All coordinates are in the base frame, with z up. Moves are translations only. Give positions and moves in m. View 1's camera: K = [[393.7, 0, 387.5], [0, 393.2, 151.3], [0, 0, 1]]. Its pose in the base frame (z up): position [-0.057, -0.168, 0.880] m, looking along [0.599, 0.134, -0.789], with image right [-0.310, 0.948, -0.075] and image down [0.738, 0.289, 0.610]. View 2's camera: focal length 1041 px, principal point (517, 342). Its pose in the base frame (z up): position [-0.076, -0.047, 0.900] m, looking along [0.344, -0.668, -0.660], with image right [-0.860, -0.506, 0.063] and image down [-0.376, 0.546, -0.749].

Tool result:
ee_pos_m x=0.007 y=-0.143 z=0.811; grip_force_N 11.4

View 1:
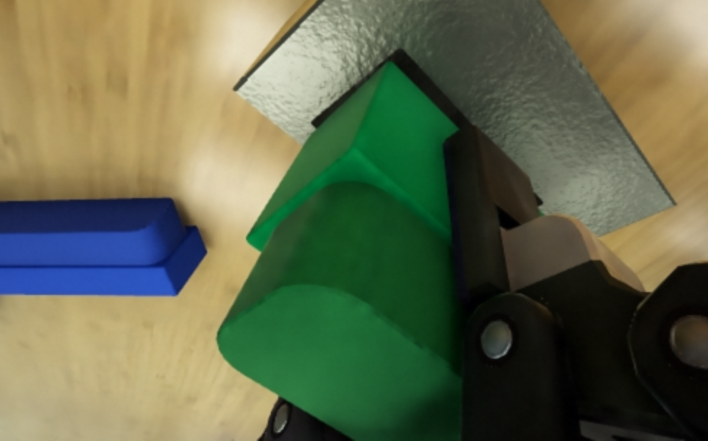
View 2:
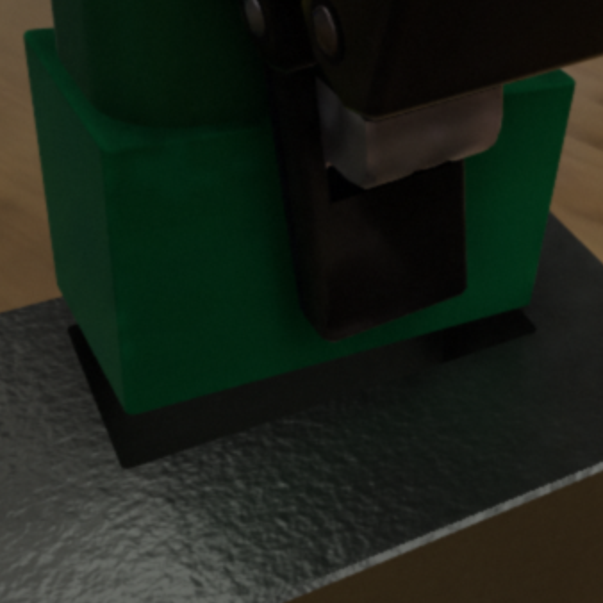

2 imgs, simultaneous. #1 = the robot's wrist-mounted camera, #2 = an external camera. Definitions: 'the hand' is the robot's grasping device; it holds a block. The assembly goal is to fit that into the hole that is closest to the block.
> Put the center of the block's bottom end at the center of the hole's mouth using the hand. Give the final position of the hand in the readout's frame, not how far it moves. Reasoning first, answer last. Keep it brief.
Now at x=0.007 y=-0.143 z=0.811
Move by x=0.000 y=0.000 z=-0.007
x: 0.007 + 0.000 = 0.007
y: -0.143 + 0.000 = -0.143
z: 0.811 - 0.007 = 0.804
=> x=0.007 y=-0.143 z=0.804
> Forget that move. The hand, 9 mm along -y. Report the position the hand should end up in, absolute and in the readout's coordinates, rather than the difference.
x=0.007 y=-0.152 z=0.811
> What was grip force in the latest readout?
11.4 N
